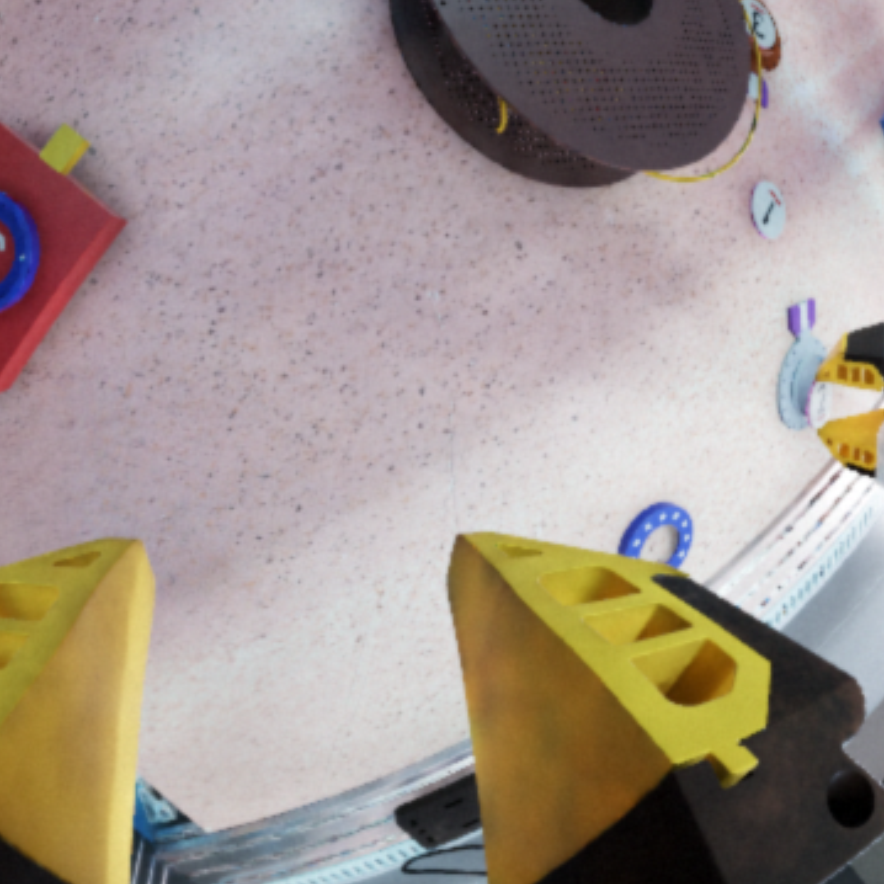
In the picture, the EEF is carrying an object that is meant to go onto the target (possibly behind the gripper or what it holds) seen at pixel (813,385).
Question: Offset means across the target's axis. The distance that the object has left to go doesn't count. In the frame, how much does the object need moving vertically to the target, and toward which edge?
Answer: 10 mm, toward the top edge
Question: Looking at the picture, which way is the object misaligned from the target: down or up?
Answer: Down
